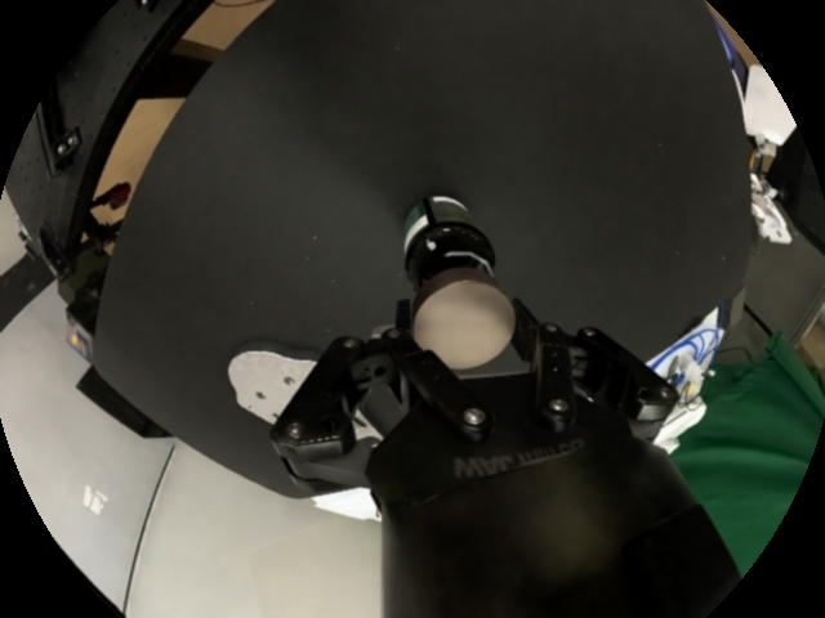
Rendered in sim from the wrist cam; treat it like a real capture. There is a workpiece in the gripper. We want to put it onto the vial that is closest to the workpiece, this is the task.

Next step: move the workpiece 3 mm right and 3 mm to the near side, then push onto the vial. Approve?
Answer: Not yet. Swing the workpiece's rear end 4.6° to the far side, pivoting on its leading end. Then make that move, and guide it straight on.

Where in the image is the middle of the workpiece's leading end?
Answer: (460, 311)

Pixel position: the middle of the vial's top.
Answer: (457, 287)

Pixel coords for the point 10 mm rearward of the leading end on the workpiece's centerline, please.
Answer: (463, 321)

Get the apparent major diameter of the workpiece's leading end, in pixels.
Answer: 96

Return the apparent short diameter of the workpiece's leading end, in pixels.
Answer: 81

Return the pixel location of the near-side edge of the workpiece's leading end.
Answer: (447, 269)

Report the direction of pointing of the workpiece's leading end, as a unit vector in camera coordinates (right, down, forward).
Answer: [-0.03, -0.50, 0.86]

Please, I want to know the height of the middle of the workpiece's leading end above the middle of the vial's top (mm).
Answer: 20

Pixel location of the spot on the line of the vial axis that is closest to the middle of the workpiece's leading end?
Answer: (463, 306)

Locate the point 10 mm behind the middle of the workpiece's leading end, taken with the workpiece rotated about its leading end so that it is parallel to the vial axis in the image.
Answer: (463, 322)

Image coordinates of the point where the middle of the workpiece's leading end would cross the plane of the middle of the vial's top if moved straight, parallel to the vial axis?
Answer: (454, 292)

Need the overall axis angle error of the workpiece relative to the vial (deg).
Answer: 4.8
